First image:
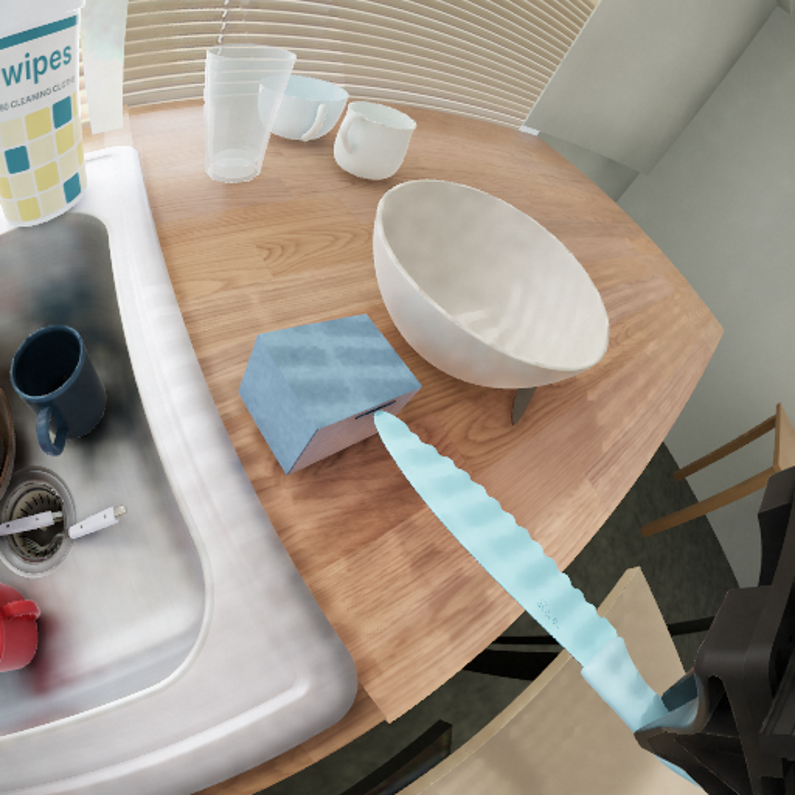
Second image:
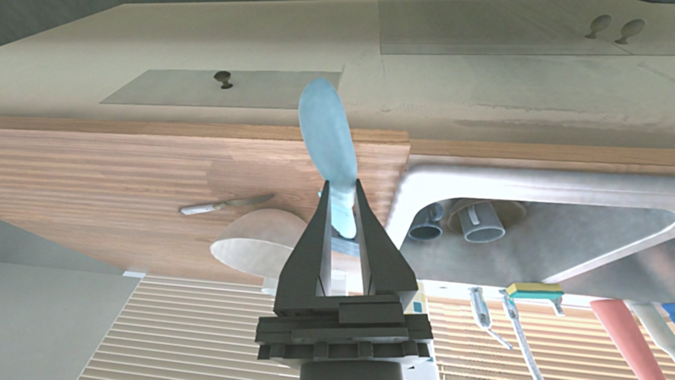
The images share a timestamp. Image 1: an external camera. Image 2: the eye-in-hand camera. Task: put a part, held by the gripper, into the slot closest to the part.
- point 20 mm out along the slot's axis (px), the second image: x=345, y=231
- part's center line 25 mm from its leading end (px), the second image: x=345, y=233
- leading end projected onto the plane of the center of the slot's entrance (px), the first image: x=376, y=409
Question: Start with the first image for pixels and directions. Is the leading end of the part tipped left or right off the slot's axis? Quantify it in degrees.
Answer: 4 deg left
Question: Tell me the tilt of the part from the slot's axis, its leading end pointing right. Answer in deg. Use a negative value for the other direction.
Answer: -4
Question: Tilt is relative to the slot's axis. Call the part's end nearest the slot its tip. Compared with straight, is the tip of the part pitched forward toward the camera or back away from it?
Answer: The tip is pitched back away from the camera.
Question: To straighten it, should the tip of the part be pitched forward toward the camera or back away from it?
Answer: The tip should be pitched forward toward the camera.
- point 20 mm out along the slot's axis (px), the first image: x=399, y=440
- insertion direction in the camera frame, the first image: [-0.58, -0.78, 0.23]
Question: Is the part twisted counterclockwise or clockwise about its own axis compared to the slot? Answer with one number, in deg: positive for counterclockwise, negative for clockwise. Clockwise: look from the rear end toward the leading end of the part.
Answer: -4
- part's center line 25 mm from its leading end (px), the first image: x=407, y=446
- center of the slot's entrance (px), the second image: x=346, y=237
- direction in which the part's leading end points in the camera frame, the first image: [-0.60, -0.66, 0.45]
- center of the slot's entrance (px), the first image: x=376, y=409
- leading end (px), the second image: x=346, y=237
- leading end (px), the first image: x=377, y=411
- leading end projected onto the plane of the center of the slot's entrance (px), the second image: x=346, y=237
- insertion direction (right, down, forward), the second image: [0.10, 0.63, 0.77]
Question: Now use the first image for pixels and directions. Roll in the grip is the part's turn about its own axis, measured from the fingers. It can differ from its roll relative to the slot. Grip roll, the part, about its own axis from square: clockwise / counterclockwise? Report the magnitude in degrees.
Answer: 23 deg clockwise
